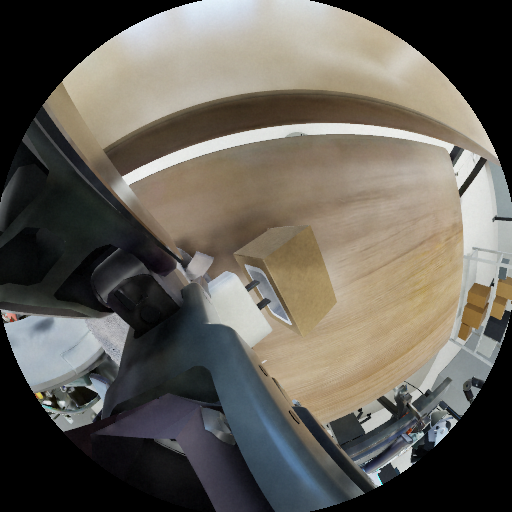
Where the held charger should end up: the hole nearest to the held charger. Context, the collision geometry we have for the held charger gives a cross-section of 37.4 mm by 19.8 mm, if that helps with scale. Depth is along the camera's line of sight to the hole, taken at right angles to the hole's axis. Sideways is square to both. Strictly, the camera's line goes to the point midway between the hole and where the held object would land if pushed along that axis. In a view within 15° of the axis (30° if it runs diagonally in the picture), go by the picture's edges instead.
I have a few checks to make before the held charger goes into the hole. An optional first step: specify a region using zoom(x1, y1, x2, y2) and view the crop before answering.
zoom(210, 190, 360, 340)
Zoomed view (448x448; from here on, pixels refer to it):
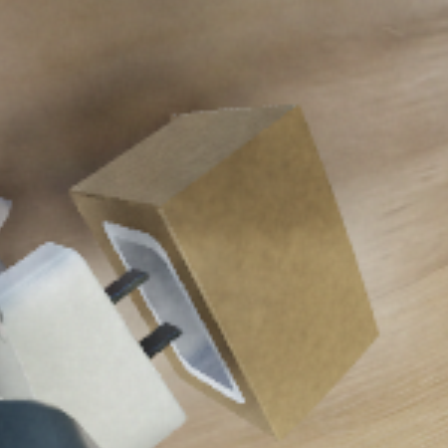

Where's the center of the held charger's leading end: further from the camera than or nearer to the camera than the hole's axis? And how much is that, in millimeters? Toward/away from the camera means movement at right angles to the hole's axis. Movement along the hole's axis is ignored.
Unclear from this view: somewhere between 18.0 mm nearer and 8.0 mm nearer. I'd look again from closer, or from another side.

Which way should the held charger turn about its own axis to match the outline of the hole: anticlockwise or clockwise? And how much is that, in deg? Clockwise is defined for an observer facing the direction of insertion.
clockwise, 5°

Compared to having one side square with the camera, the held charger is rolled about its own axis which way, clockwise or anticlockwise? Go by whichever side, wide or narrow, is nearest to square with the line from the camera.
clockwise

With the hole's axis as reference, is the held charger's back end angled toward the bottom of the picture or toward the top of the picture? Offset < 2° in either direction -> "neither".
neither

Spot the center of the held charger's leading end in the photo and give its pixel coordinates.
(158, 300)

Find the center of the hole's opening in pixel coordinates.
(174, 316)

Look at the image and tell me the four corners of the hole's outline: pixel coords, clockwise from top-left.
(110, 234), (159, 250), (238, 394), (185, 363)

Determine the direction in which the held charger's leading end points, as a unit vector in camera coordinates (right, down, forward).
[0.77, -0.54, 0.34]

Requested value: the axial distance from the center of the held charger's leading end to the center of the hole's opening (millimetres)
5.0 mm

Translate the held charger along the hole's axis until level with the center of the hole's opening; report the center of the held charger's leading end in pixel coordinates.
(178, 283)
